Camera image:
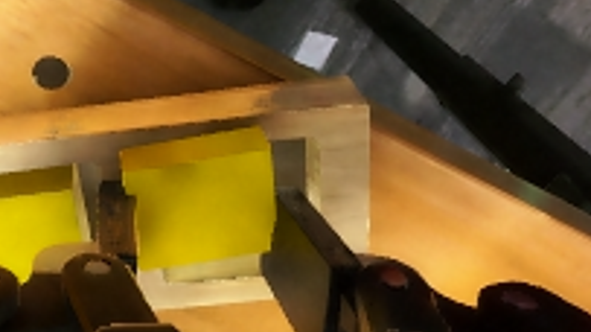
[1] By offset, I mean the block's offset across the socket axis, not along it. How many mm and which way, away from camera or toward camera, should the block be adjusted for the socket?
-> 12.4 mm away from the camera.
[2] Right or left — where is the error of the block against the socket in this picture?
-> Left
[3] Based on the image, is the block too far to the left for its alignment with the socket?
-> Yes
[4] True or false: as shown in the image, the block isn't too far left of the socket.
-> False
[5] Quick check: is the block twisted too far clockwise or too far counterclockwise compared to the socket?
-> counterclockwise
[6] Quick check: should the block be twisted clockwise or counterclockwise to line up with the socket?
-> clockwise
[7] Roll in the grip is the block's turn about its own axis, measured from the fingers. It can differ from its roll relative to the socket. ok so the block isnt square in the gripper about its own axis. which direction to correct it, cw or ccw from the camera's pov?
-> cw
